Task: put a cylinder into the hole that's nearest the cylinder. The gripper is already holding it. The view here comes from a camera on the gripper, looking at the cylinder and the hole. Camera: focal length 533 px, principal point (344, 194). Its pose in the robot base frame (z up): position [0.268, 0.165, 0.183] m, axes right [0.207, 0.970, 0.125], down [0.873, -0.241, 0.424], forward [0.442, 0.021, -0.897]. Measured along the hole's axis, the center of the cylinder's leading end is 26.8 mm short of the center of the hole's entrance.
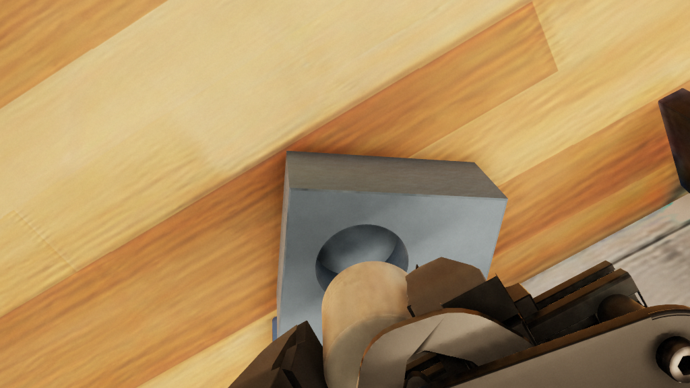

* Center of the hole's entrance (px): (362, 265)

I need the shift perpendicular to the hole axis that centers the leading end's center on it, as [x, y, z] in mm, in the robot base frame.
[4.2, 0.7, 0.0]

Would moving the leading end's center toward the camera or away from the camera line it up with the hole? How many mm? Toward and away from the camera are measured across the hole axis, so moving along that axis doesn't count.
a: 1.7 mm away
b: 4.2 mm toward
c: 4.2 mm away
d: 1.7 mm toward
c

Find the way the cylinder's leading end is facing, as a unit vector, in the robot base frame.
[0.15, 0.04, -0.99]
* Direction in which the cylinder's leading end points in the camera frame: [-0.06, -0.29, 0.95]

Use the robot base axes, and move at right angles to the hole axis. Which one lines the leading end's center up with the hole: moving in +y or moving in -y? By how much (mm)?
0.7 mm +y

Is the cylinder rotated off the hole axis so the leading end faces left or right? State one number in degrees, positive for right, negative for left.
2
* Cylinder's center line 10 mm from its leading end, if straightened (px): (377, 327)

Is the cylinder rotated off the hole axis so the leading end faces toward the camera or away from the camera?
Away
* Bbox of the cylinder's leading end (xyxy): [321, 259, 420, 348]
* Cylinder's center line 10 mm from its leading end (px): (375, 323)
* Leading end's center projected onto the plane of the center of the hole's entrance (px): (358, 256)
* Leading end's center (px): (371, 305)
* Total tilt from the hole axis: 9°
